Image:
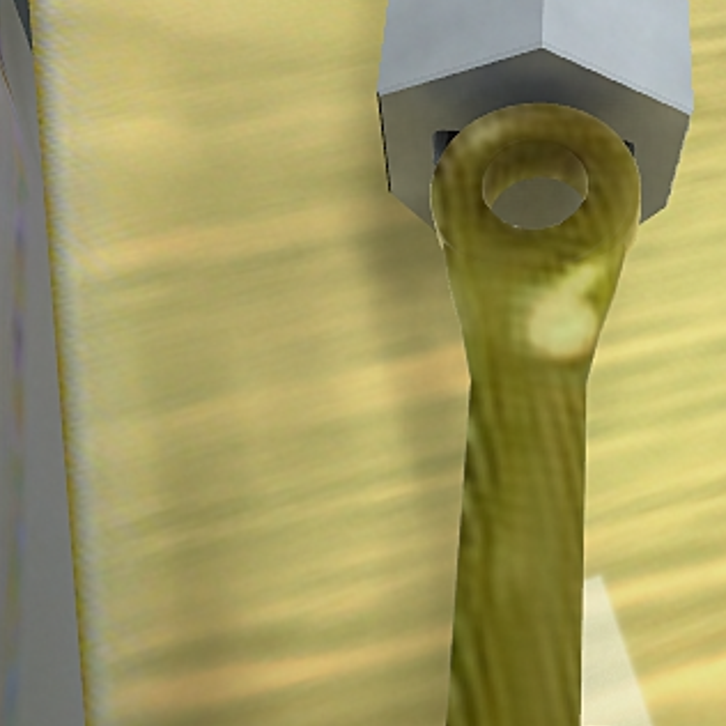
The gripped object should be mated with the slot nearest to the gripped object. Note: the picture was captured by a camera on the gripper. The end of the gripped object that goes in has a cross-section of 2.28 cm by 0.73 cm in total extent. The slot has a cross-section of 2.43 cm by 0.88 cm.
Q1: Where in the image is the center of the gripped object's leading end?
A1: [540, 118]

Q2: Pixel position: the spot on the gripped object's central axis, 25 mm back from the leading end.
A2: [532, 310]

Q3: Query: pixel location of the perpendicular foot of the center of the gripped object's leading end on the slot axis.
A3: [533, 159]

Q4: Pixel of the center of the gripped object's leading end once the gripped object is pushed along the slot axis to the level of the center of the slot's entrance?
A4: [540, 114]

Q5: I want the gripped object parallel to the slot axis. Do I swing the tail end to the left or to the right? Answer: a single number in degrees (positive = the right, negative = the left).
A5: 0.2

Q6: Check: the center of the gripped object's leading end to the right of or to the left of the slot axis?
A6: Right

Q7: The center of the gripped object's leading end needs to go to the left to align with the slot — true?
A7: Yes

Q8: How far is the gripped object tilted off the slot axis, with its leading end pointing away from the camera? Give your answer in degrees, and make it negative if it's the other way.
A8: 1.1

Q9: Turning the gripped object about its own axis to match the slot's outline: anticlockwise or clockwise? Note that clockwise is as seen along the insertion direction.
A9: Clockwise

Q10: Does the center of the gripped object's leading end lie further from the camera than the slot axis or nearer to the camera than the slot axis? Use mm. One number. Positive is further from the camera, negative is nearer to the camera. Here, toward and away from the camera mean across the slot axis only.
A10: -8.5

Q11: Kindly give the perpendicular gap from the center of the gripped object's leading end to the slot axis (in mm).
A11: 8.5 mm
